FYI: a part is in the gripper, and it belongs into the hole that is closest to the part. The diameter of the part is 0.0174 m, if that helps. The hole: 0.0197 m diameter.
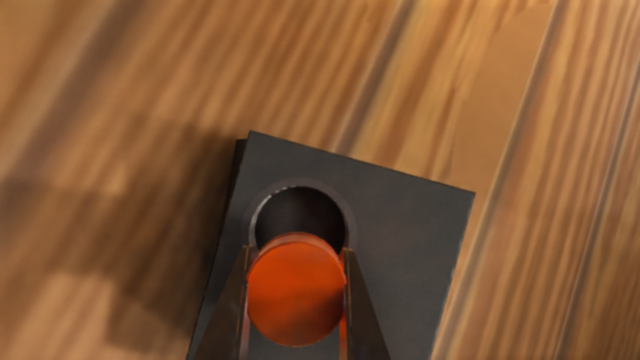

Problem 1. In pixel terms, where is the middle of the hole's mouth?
[299, 236]

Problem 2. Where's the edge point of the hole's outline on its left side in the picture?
[248, 236]

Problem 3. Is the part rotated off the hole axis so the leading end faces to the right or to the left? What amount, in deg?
1° left

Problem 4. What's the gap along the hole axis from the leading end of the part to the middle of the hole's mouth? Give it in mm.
Hard to tell when looking along the axis: roughly 0 to 9 mm. A side view would help.

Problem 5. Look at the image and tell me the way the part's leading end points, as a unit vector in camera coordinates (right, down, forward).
[-0.03, 0.04, 1.00]

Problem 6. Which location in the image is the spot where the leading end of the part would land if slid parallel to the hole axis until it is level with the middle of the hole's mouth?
[297, 274]

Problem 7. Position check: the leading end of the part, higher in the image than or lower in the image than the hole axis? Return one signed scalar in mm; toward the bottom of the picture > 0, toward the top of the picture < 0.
+8

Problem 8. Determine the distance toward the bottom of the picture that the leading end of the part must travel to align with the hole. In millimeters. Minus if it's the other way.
-8

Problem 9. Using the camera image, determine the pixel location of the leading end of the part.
[297, 278]

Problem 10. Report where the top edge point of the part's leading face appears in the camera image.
[297, 231]
